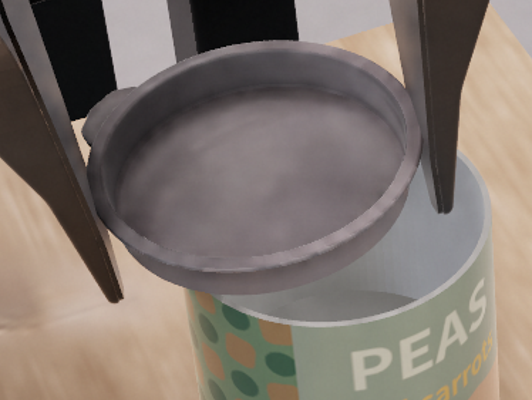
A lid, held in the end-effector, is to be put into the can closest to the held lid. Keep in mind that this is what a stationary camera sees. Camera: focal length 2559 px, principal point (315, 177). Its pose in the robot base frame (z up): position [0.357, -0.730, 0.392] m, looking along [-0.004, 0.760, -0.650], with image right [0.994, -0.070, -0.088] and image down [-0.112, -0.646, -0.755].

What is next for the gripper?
Tilt the lid's top 3° right, pivoting on its leading end. Move the lid 13 mm right and 2 mm towards the camera. Then slide it straight in.
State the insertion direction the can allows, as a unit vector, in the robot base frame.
[0.00, 0.00, -1.00]
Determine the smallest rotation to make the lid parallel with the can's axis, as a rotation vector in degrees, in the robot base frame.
[-1, 3, 0]
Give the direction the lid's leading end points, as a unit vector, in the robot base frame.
[0.05, 0.02, -1.00]
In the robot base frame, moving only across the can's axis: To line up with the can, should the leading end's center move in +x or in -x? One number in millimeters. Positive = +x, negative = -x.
13
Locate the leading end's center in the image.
(261, 188)
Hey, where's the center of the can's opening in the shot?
(332, 217)
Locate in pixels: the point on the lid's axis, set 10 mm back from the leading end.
(253, 150)
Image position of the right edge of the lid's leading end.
(410, 164)
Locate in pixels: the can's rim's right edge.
(484, 198)
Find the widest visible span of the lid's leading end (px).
300 px
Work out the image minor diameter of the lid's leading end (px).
199 px
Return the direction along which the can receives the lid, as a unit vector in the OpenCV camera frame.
[0.09, 0.75, 0.65]
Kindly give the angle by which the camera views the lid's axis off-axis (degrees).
48°
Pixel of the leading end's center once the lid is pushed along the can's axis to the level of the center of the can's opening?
(265, 219)
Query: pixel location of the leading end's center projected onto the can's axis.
(328, 186)
